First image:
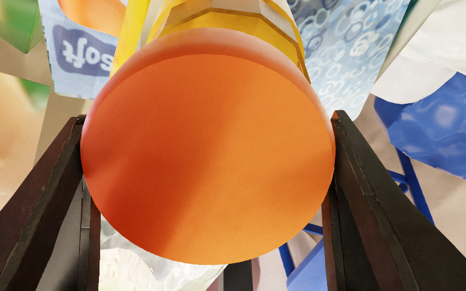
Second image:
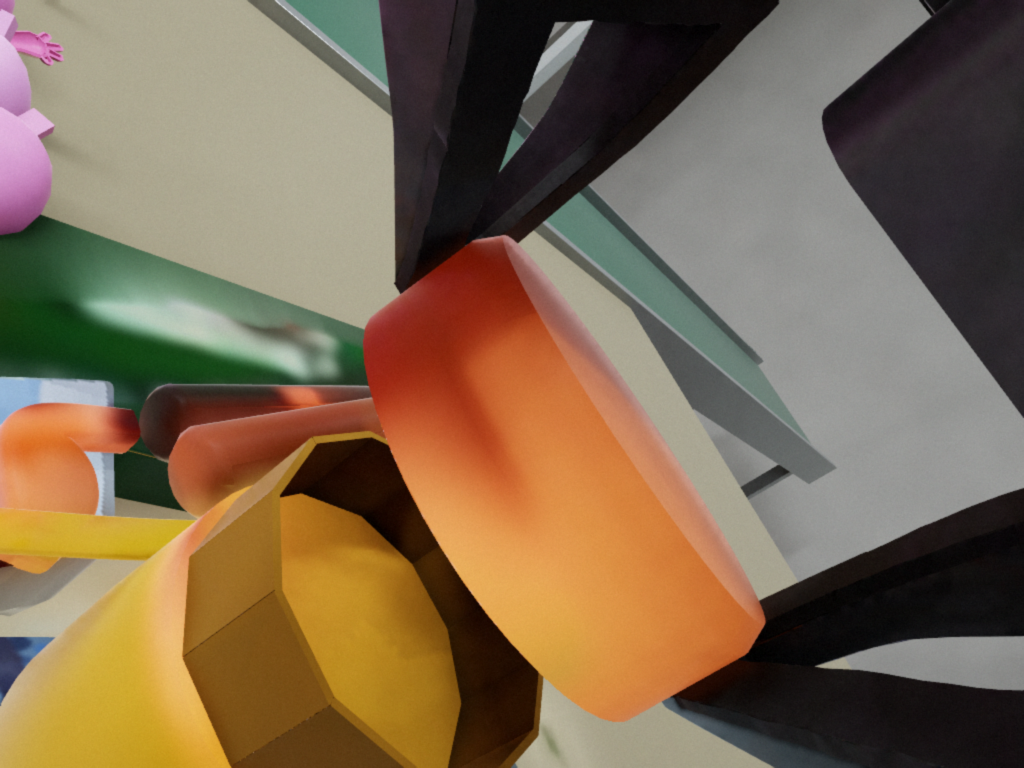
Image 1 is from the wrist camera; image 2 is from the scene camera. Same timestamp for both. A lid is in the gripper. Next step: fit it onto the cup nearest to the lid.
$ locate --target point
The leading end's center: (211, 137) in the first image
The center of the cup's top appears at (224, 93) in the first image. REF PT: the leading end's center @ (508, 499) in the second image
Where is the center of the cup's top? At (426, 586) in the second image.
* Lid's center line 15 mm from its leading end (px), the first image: (210, 161)
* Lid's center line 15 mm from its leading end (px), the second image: (588, 448)
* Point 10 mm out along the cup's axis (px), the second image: (469, 558)
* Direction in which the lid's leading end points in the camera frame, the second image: [-0.81, 0.55, 0.19]
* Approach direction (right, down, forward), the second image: [-0.75, 0.56, 0.35]
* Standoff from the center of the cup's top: 23.4 mm
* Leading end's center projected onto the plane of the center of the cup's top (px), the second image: (403, 570)
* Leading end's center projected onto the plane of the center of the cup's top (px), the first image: (213, 100)
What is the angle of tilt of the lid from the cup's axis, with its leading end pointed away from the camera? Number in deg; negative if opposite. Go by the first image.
9.6
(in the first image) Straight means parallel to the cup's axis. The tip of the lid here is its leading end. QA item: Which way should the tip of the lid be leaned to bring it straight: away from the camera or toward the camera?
The tip should be leaned 9.6° toward the camera.
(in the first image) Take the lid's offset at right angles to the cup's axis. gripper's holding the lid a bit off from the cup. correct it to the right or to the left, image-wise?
to the right
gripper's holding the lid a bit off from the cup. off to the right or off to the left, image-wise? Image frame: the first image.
to the left
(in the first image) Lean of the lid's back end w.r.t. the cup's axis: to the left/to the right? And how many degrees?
Right, 0.7 degrees
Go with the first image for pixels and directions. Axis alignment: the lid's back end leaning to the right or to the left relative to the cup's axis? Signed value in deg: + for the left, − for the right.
-0.7
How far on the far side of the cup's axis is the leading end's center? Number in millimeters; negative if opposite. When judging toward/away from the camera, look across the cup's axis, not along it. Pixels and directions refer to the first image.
3.2
